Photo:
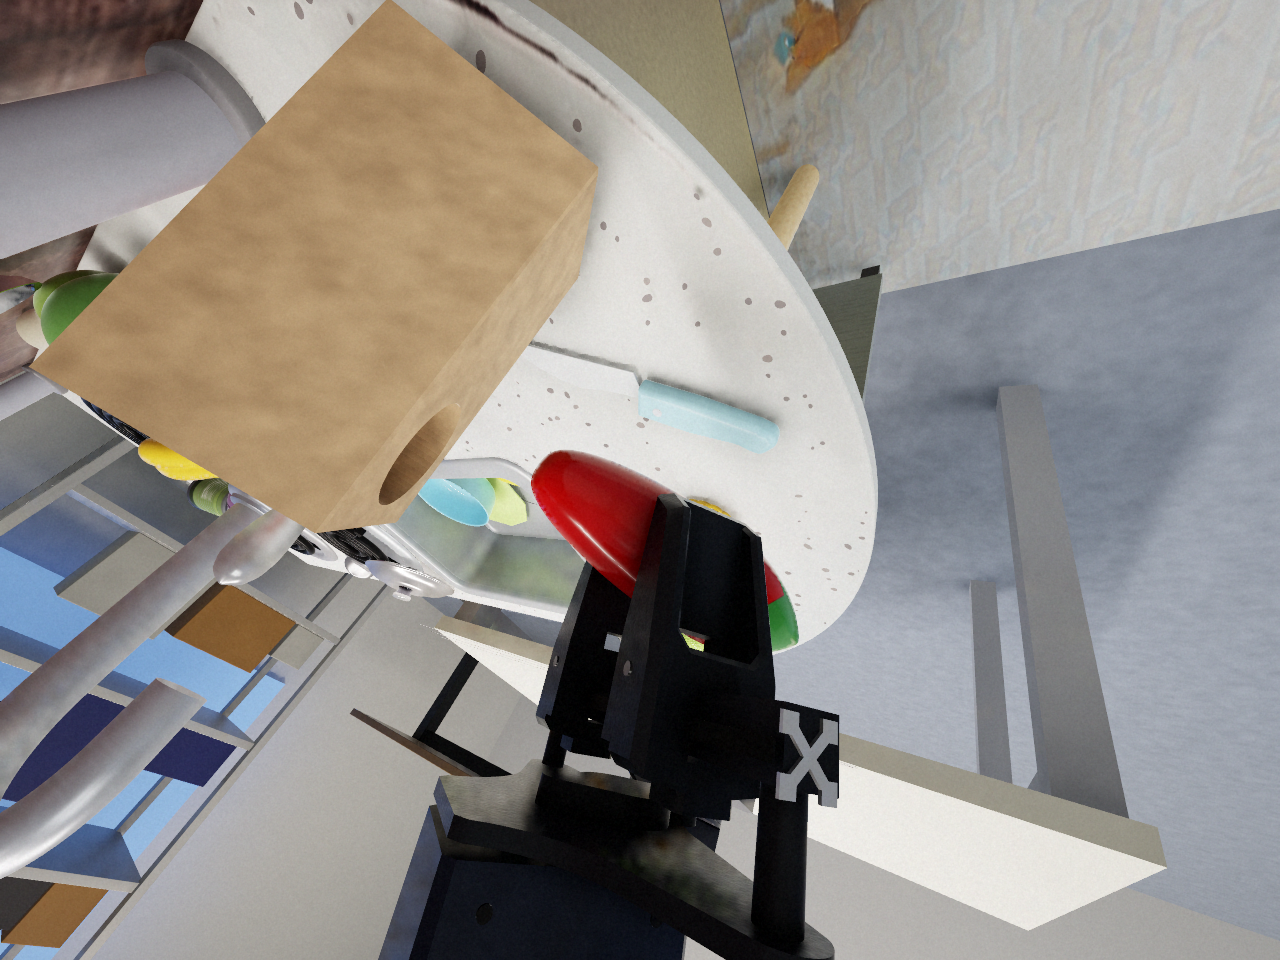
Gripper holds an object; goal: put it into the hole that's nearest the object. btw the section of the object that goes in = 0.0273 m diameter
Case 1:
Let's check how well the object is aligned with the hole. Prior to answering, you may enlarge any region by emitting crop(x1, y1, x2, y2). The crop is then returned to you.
crop(320, 70, 1110, 860)
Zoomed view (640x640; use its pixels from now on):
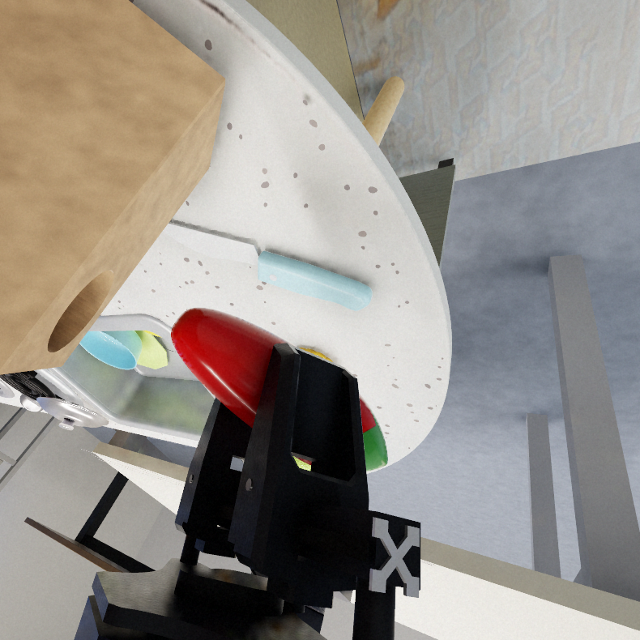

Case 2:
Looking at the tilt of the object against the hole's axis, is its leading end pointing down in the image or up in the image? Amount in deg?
up, 1°

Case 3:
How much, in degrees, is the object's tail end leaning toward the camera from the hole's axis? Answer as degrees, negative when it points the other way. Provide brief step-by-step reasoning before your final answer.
If it were straight, the object would be seen about 88° from end-on
It's seen about 94° from end-on
Its tail end leans 94 - 88 = 6° away from the camera, so its leading end points toward the camera
Answer: -6

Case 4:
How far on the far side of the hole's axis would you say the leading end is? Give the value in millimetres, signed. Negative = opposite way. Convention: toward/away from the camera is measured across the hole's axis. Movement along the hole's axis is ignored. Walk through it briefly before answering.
Leading end at x=177, y=319, hole at x=83, y=311
Gap along the axis ≈ 25.2 mm
Pushed straight in, it lands at x=100, y=268
Its miss has a component of 11.4 px toward the camera
Scale that way ≈ 0.93 px/mm
Offset = 11.4 / 0.93 = 12.3 mm
Answer: -12.3

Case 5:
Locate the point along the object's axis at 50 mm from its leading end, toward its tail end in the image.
x=304, y=407

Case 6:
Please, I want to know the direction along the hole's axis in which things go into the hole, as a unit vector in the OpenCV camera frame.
[-0.81, -0.56, -0.16]

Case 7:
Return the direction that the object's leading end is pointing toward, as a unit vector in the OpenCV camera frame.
[-0.78, -0.57, -0.27]

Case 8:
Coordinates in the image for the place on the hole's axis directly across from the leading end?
x=153, y=356

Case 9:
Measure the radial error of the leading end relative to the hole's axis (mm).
18.0 mm
